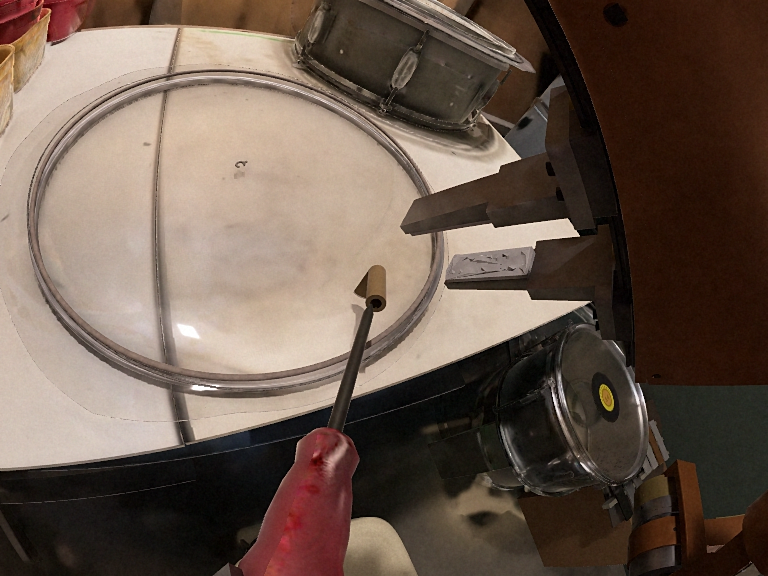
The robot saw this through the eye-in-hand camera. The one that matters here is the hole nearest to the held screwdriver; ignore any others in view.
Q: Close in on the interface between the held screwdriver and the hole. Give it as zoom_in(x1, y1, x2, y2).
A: zoom_in(320, 250, 420, 350)
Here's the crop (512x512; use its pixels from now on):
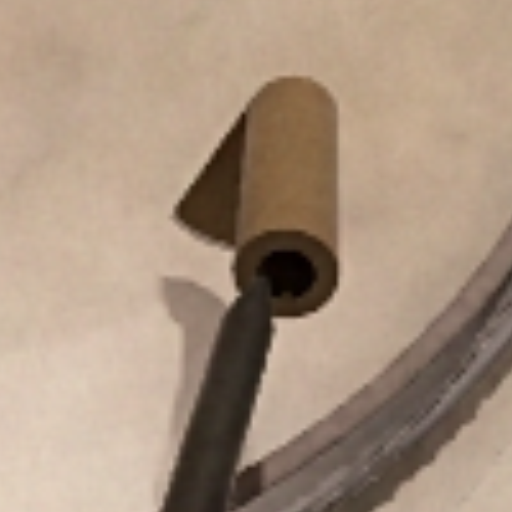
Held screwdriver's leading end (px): [260, 280]
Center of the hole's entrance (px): [286, 274]
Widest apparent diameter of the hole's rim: 60 px
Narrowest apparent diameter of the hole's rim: 50 px
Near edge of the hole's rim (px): [287, 248]
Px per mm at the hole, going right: 8.8
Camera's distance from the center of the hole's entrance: 19.8 cm
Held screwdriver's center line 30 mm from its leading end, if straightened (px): [250, 443]
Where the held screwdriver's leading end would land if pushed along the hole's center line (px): [261, 268]
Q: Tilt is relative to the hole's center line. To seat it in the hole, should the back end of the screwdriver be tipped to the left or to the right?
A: right
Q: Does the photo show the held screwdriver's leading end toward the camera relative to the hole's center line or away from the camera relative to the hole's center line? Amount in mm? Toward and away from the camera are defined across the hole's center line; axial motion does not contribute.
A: Toward, 0.6 mm
